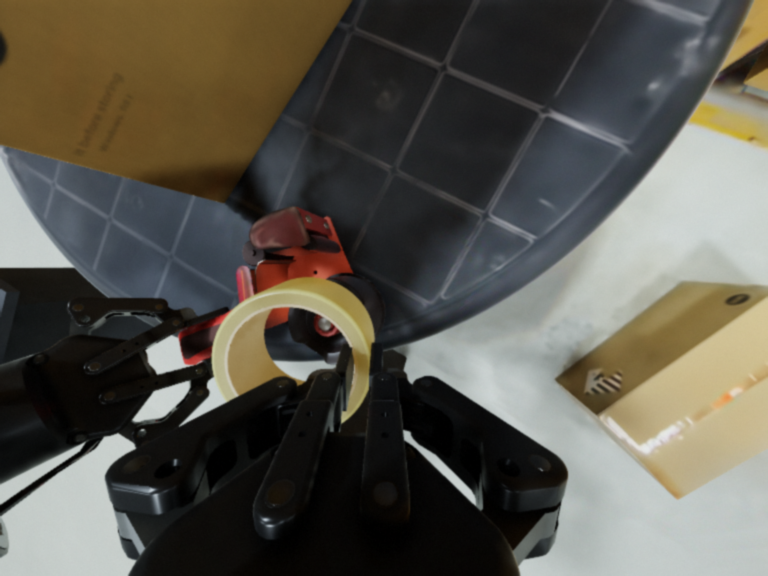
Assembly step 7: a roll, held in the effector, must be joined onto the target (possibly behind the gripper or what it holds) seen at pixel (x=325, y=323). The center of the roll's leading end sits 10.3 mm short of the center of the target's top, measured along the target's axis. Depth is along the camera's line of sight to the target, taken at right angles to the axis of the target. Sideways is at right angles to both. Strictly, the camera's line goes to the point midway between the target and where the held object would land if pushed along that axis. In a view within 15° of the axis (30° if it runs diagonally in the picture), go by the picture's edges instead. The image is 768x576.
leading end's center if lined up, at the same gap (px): (320, 326)
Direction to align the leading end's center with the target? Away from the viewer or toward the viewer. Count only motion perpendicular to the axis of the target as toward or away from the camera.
toward
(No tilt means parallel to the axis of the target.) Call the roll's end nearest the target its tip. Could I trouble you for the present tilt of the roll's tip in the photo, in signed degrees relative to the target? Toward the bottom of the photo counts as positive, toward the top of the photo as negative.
-10.7°
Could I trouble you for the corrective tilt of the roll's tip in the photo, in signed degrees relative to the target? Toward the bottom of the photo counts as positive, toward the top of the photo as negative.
+10.7°
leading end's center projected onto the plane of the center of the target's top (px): (318, 334)
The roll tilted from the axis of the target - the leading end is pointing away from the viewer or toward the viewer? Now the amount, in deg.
away, 6.8 degrees
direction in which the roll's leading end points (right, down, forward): [-0.01, -0.19, 0.98]
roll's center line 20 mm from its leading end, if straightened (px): (299, 345)
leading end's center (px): (312, 338)
